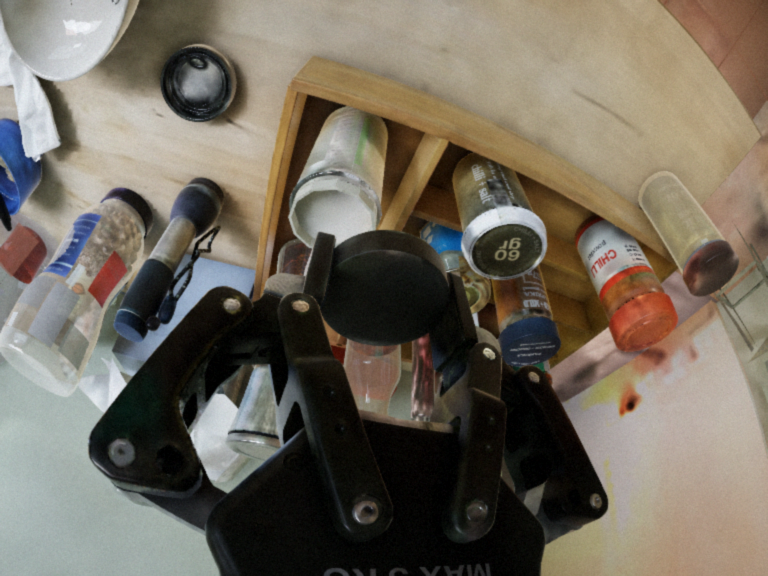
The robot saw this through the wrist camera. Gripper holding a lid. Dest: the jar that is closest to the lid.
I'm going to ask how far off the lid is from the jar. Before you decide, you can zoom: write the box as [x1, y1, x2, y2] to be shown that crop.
[250, 70, 540, 360]
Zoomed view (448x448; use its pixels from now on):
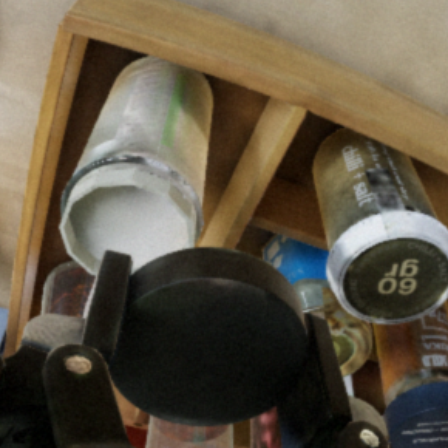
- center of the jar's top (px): (126, 237)
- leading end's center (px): (206, 329)
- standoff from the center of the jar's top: 43.3 mm
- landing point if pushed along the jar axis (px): (213, 224)

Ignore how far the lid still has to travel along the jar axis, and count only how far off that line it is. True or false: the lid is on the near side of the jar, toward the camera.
True

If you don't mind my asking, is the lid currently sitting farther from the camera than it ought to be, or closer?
closer

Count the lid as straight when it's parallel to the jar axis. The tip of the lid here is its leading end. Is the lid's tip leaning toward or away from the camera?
It's leaning away from the camera.

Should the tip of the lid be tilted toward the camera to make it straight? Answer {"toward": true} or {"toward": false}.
{"toward": true}

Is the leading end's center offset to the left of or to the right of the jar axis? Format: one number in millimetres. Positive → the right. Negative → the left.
26.6

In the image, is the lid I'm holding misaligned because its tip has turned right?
No

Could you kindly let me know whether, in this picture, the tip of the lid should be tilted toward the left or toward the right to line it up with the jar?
The tip should be tilted toward the right.
